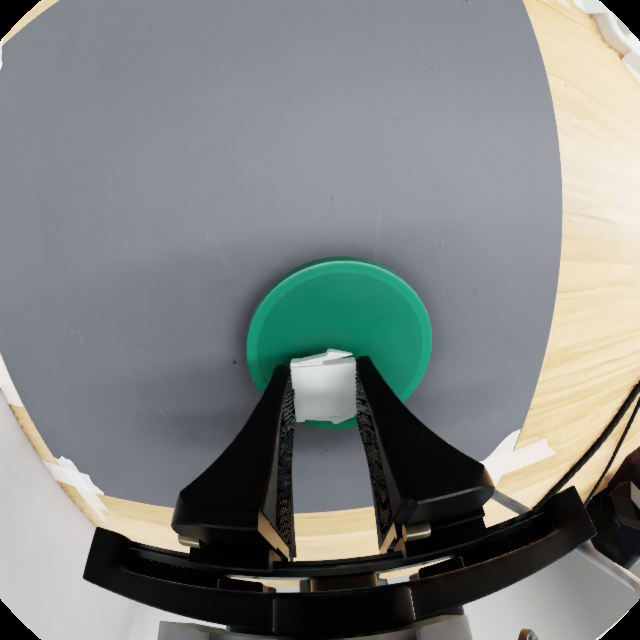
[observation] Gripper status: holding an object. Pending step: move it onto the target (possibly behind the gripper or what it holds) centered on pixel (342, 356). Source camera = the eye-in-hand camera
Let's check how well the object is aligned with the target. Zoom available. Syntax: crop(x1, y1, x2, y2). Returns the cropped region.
crop(120, 200, 460, 540)
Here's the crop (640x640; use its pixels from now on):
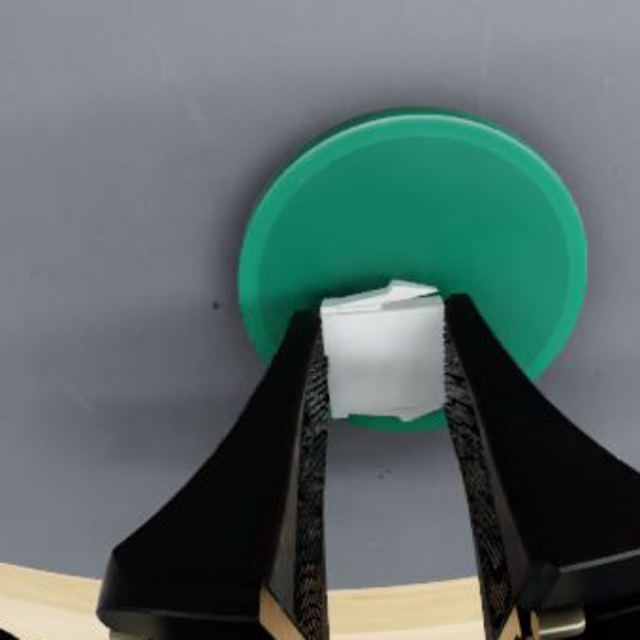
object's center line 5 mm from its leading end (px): [386, 354]
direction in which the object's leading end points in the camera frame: [-0.02, -0.10, 0.99]
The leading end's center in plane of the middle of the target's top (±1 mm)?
no
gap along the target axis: 11 mm
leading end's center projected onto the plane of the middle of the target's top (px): [383, 323]
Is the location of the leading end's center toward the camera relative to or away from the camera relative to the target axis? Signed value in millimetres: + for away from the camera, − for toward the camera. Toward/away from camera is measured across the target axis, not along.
+6
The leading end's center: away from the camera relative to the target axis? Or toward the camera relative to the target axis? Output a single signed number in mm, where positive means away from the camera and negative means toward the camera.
+6
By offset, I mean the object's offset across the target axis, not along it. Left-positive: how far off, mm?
9 mm
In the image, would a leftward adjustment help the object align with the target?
No
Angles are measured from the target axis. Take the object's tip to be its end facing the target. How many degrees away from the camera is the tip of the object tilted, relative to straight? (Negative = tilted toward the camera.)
14°
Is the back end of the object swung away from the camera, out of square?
No
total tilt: 14°
